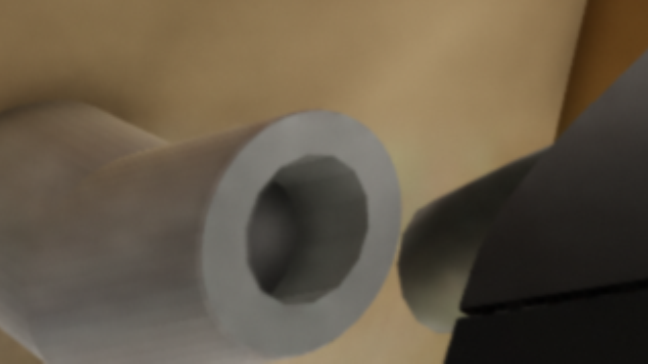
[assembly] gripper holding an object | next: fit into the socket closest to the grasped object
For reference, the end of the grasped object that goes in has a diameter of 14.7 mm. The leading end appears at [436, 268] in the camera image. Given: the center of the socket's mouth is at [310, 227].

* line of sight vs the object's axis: 47.2°
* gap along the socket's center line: 20 mm
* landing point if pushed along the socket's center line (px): [304, 293]
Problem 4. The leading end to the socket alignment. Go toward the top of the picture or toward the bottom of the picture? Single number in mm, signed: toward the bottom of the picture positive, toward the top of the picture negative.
-7
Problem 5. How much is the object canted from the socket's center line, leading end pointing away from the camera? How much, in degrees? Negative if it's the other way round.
-3.5
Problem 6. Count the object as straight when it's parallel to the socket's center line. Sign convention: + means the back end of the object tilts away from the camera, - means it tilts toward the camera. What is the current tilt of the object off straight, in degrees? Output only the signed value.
+3.5
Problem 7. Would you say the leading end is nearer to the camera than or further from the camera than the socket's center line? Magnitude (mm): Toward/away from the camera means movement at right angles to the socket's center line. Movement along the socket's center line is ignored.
0 mm
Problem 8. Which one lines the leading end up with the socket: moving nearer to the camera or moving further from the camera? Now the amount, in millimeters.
0 mm
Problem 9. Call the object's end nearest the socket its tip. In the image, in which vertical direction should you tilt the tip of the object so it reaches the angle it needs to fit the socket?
Up
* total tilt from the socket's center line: 9.4°
